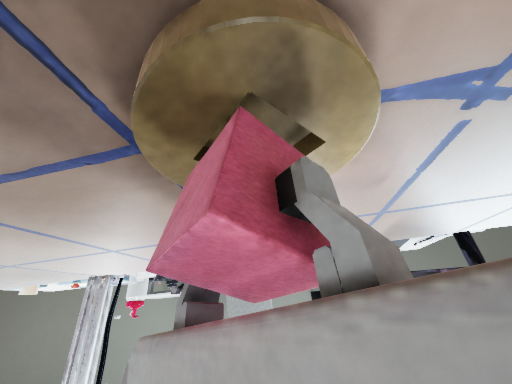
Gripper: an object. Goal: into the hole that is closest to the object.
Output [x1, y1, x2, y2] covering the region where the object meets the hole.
[60, 70, 360, 370]
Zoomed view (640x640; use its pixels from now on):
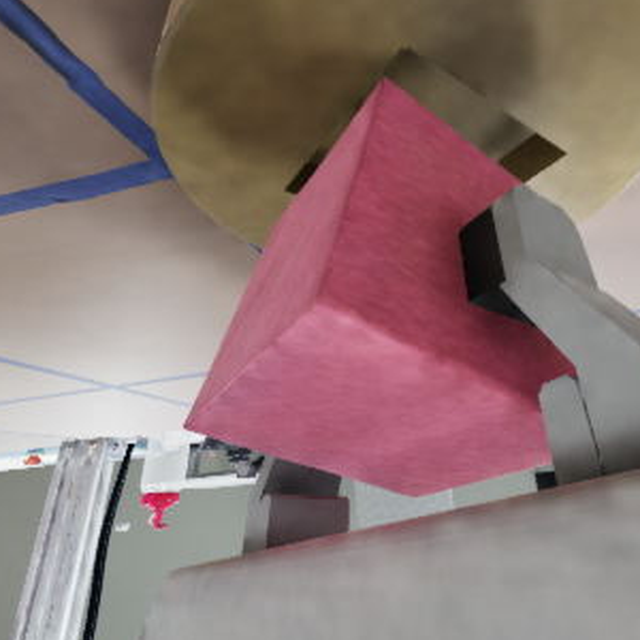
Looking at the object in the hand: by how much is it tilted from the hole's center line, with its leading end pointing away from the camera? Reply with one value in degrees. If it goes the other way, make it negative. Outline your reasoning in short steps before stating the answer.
If it were straight, the object would be seen about 58° from end-on
It's seen about 44° from end-on
Its back end leans 58 - 44 = 14° toward the camera, so its leading end points away from the camera
Final answer: 14
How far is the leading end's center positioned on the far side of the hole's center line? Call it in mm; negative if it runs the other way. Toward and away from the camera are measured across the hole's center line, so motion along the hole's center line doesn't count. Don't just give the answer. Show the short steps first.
Leading end at (412, 222), hole at (422, 172)
Gap along the axis ≈ 19.4 mm
Pushed straight in, it lands at (407, 166)
Its miss has a component of 7.9 px toward the camera
Scale that way ≈ 2.17 px/mm
Offset = 7.9 / 2.17 = 3.6 mm
Final answer: -3.6
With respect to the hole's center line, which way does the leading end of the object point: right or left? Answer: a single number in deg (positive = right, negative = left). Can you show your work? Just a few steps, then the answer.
Leading end at (412, 222)
50 mm back along its center line: (391, 394)
If it were straight, that would be at (430, 412)
The difference has a component of 33.7 px left
At about 4.76 px/mm, that's 33.7 / 4.76 = 7.1 mm
Its back end leans asin(7.1 / 50) = 8° that way, so its leading end points right
Final answer: 8
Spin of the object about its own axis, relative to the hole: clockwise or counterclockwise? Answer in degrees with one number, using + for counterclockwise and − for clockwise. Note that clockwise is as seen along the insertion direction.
1
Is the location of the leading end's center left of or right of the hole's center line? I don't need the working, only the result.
left
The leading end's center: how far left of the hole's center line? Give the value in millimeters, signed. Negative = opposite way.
4.4
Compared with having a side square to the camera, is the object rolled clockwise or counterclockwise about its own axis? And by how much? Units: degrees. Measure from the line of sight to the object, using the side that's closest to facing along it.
clockwise, 32°
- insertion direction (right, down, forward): [-0.08, -0.88, 0.46]
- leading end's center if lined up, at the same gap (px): (428, 227)
